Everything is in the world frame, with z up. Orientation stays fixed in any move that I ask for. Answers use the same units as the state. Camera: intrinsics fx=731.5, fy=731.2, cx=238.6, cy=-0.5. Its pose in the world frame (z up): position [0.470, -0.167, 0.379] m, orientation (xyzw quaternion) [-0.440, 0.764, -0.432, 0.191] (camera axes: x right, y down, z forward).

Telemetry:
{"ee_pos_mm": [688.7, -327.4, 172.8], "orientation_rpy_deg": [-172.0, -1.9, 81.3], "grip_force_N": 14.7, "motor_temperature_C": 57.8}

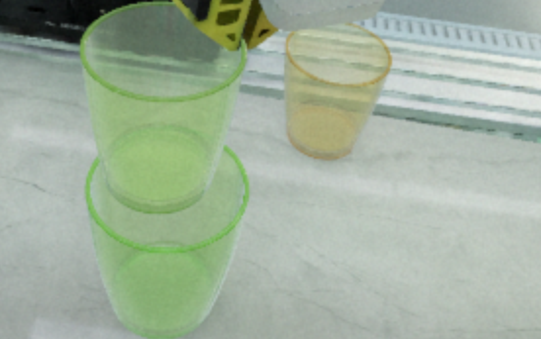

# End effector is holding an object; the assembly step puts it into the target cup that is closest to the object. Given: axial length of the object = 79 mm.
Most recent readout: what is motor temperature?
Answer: 57.8 C
